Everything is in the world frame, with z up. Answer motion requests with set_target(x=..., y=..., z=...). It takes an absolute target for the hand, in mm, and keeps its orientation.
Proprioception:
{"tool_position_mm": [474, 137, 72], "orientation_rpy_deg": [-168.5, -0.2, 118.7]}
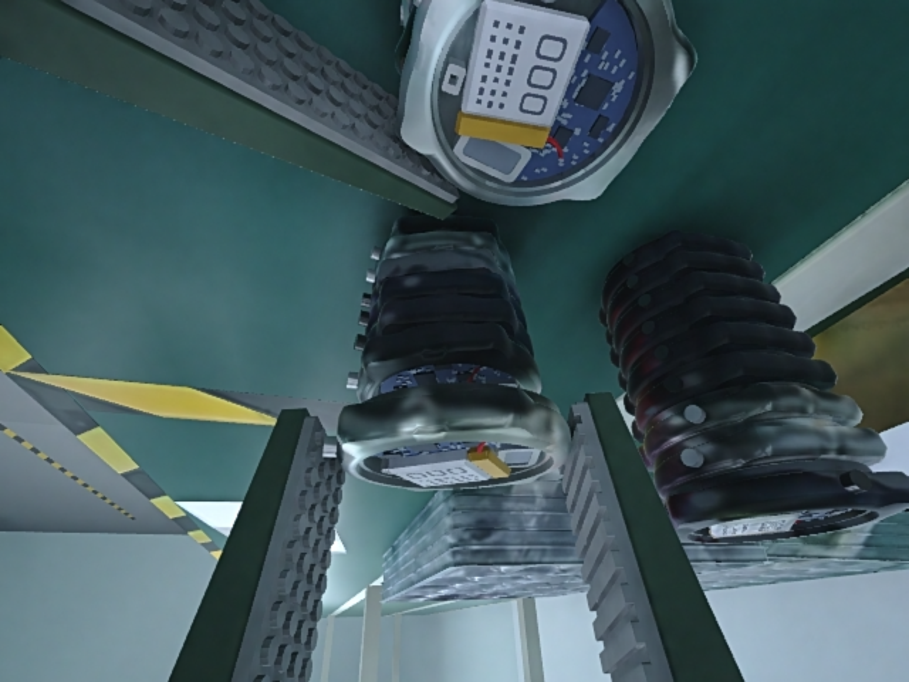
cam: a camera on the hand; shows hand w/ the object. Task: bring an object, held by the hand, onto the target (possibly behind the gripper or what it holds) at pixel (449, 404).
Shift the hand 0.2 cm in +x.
set_target(x=476, y=137, z=72)
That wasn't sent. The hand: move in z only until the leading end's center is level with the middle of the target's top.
set_target(x=474, y=137, z=61)
